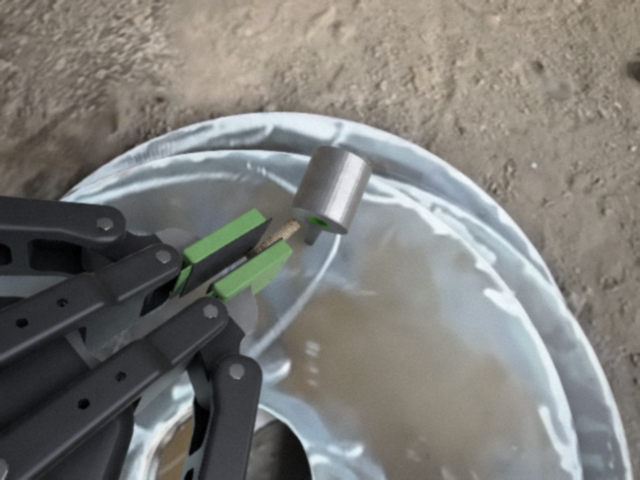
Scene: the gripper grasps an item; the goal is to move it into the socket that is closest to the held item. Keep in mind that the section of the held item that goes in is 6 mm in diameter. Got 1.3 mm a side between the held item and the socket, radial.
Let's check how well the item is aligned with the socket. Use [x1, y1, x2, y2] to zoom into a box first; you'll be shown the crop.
[240, 170, 340, 270]
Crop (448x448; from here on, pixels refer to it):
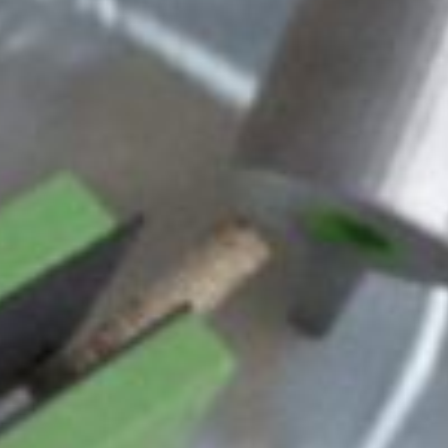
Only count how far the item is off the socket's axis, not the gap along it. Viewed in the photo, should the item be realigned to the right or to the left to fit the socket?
Right
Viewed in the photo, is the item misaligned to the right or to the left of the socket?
Left
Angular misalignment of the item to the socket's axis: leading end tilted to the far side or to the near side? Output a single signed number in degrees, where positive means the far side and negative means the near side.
-4
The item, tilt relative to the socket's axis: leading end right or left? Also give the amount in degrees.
Right, 25°
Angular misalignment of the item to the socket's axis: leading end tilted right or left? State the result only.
Right
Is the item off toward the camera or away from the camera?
away from the camera
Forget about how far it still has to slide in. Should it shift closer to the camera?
Yes
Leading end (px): [251, 234]
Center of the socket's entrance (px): [351, 231]
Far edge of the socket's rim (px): [346, 240]
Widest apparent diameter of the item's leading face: 64 px
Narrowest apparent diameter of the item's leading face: 7 px
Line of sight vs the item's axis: 84°
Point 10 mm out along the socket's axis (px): [310, 331]
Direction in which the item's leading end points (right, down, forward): [0.74, -0.66, 0.12]
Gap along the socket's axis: 2.9 mm
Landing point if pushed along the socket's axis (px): [263, 206]
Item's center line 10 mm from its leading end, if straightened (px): [210, 332]
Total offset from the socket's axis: 9.4 mm
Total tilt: 26°
